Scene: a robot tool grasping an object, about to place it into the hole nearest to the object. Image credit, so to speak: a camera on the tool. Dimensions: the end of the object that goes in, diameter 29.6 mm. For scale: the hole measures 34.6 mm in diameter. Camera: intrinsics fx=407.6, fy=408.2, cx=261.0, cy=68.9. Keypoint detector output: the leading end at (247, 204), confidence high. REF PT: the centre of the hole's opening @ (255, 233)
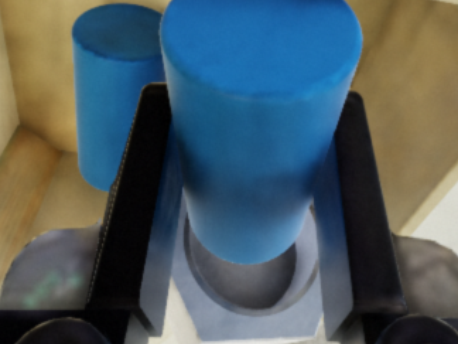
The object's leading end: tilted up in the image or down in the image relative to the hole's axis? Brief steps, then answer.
Leading end at (247, 204)
50 mm back along its center line: (258, 67)
If it were straight, that would be at (318, 102)
The difference has a component of 31.1 px up in the image
At about 5.17 px/mm, that's 31.1 / 5.17 = 6.0 mm
Its rear end leans asin(6.0 / 50) = 7° that way, so its leading end points down in the image
=> Down

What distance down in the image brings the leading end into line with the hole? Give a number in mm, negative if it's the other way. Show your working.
Leading end at (247, 204), hole at (255, 233)
Gap along the axis ≈ 7.8 mm
Pushed straight in, it lands at (240, 213)
Its miss has a component of 19.0 px up in the image
Scale that way ≈ 3.89 px/mm
Offset = 19.0 / 3.89 = 4.9 mm
=> 4.9

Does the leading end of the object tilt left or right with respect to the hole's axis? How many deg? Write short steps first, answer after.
Leading end at (247, 204)
50 mm back along its center line: (258, 67)
If it were straight, that would be at (318, 102)
The difference has a component of 57.1 px left
At about 6.03 px/mm, that's 57.1 / 6.03 = 9.5 mm
Its rear end leans asin(9.5 / 50) = 11° that way, so its leading end points right
=> 11° right
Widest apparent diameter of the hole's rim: 140 px
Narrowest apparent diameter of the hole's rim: 127 px
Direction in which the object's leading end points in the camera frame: [-0.06, 0.69, 0.72]
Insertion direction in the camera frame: [-0.25, 0.58, 0.78]
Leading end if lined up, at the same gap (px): (263, 225)
